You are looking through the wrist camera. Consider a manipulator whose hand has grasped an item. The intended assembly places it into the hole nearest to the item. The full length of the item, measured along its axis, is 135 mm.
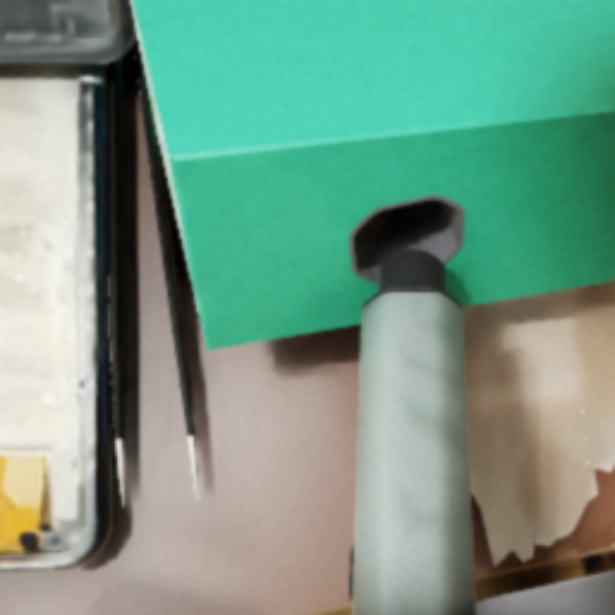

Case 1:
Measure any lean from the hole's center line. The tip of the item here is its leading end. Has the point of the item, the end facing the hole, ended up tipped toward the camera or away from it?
Away from it
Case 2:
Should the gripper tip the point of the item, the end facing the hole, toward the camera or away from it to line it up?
Toward the camera
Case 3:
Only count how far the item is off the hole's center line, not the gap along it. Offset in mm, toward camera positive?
-6 mm
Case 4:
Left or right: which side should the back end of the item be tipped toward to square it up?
Right
